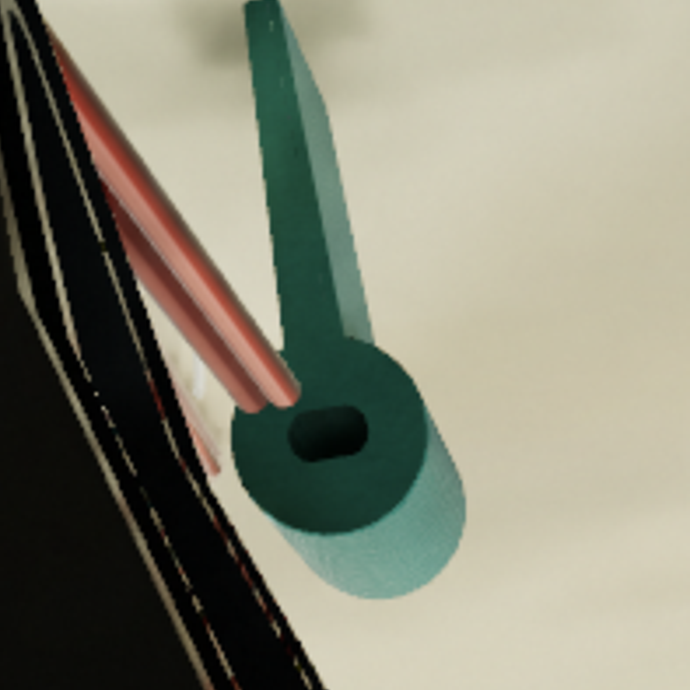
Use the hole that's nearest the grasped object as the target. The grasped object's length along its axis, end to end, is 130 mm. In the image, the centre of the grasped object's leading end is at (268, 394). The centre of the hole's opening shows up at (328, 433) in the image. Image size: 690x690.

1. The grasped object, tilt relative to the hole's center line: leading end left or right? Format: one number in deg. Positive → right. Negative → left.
1.1
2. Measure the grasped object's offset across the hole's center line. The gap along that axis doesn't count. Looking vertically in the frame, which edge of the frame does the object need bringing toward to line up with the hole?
The top edge
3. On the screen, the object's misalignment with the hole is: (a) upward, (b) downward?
(b) downward
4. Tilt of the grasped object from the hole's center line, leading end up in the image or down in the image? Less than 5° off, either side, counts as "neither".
neither
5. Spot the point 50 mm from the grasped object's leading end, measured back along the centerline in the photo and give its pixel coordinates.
(138, 220)
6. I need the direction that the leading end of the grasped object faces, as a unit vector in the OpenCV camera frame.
[0.24, 0.46, 0.85]
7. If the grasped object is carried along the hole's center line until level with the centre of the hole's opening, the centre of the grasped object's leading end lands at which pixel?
(320, 467)
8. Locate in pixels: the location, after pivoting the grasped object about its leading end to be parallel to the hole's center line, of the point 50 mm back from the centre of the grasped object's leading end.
(151, 229)
